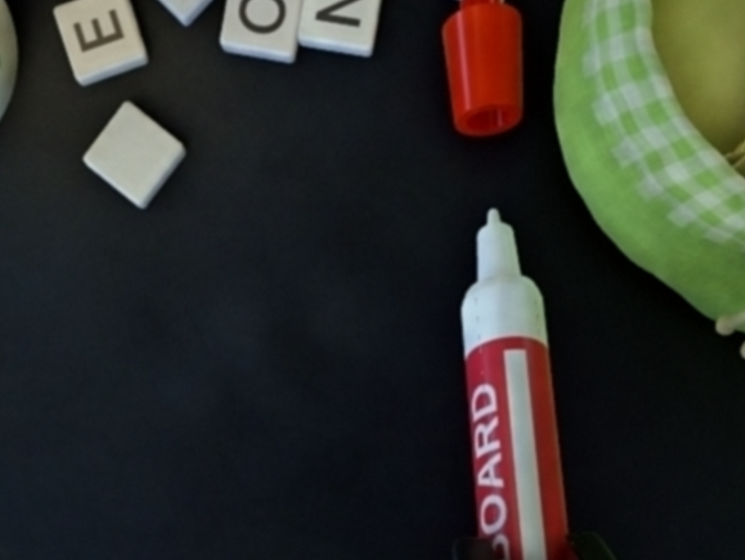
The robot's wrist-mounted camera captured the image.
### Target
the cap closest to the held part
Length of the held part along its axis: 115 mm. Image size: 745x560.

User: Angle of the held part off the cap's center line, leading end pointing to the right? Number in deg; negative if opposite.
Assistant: -1

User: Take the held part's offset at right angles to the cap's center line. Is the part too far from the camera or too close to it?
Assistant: Too close to the camera, by 8.7 mm.

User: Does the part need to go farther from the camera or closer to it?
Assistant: Farther from the camera, by 8.7 mm.

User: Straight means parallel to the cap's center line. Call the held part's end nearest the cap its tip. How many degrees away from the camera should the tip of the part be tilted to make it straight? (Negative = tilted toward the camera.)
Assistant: -19°

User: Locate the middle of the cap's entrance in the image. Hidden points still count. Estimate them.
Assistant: [488, 120]

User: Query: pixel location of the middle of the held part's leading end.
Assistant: [492, 211]

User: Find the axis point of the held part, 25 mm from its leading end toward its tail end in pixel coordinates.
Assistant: [501, 305]

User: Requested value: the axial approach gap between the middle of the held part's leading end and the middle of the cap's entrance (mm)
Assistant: 24.2

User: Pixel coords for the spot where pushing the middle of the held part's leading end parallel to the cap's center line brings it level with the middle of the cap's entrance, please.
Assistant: [485, 103]

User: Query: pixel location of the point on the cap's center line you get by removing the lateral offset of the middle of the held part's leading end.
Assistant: [496, 223]
